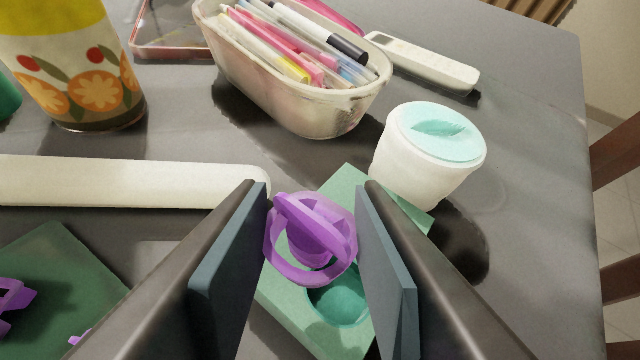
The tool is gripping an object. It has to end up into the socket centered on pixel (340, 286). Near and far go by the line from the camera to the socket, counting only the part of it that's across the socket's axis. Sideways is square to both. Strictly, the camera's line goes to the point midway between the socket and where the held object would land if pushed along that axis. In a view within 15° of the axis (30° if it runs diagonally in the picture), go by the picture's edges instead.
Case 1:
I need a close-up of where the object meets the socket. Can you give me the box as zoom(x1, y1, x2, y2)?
zoom(150, 110, 400, 360)
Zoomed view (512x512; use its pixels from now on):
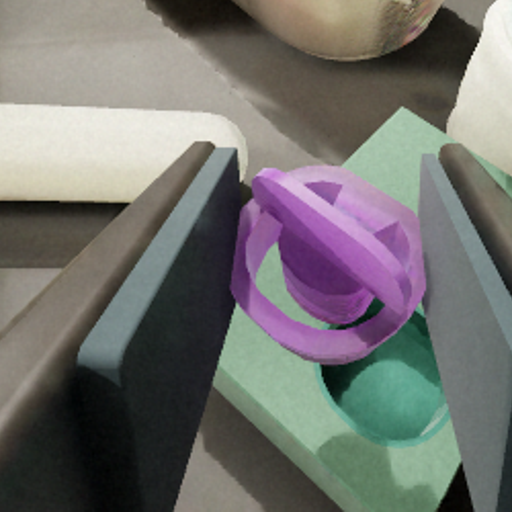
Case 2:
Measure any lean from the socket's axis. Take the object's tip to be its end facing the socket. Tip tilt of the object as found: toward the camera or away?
As found, the tip is tilted 4° away from the camera.
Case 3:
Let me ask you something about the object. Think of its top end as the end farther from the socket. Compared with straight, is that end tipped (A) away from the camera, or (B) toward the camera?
B
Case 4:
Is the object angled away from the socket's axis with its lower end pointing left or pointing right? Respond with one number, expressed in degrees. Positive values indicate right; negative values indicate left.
6
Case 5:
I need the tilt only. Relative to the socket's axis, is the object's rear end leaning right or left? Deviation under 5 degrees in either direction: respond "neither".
left
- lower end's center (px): (328, 280)
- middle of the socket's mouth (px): (389, 360)
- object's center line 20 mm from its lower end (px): (327, 219)
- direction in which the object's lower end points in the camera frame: [-0.02, 0.61, 0.79]
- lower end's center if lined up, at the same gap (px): (434, 299)
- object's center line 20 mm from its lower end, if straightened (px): (346, 218)
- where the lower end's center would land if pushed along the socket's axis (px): (309, 347)
